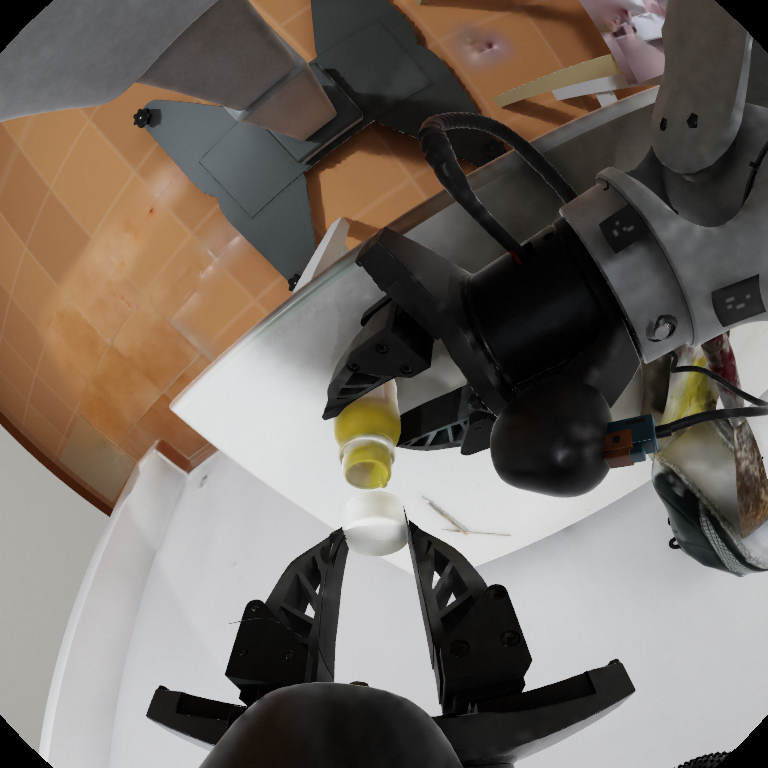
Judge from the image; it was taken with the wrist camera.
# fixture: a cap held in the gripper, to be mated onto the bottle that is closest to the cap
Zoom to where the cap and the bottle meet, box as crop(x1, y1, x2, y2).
crop(300, 430, 460, 590)
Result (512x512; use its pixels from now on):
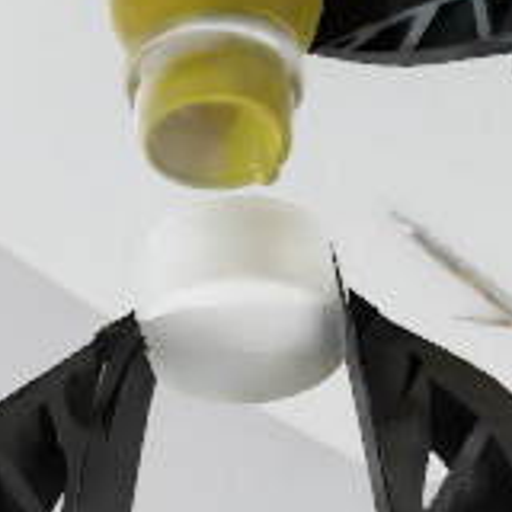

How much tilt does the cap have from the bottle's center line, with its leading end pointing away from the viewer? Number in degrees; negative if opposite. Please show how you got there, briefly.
Leading end at (240, 264)
10 mm back along its center line: (242, 314)
If it were straight, that would be at (242, 319)
The difference has a component of 4.2 px toward the viewer
At about 3.38 px/mm, that's 4.2 / 3.38 = 1.2 mm
Its tail end leans asin(1.2 / 10) = 7° that way, so its leading end points away from the viewer
Answer: 7

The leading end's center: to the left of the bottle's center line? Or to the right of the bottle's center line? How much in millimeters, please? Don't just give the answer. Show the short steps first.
Leading end at (240, 264), bottle at (219, 150)
Gap along the axis ≈ 22.9 mm
Pushed straight on, it lands at (237, 150)
Its miss has a component of 17.7 px to the right
Scale that way ≈ 6.02 px/mm
Offset = 17.7 / 6.02 = 2.9 mm
Answer: right, 2.9 mm
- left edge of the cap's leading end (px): (138, 265)
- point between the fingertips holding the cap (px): (243, 279)
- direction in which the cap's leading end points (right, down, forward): [-0.04, -0.48, 0.88]
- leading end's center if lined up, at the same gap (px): (221, 264)
